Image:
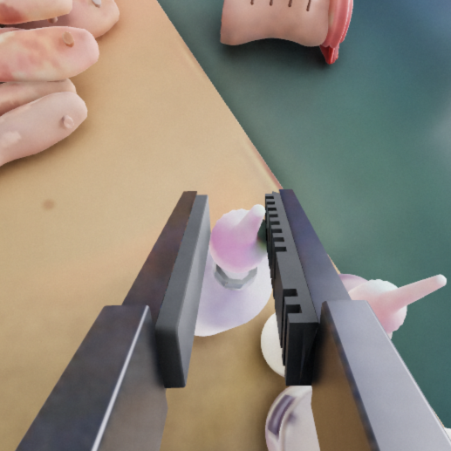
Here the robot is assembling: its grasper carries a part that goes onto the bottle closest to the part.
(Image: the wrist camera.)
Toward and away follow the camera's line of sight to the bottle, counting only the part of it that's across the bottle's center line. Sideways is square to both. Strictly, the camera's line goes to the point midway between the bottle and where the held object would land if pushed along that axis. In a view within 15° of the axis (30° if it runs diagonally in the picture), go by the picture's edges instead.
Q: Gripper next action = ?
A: Swing the part's top 7 degrees further from the camera, pivoting on its leading end. Shift the part 2 mm to the right and 4 mm nearer to the camera. Then guide it straight on.
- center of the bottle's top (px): (236, 263)
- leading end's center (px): (237, 245)
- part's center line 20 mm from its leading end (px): (246, 228)
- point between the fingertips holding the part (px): (238, 213)
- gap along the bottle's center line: 2 mm
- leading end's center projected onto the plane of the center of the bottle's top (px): (236, 247)
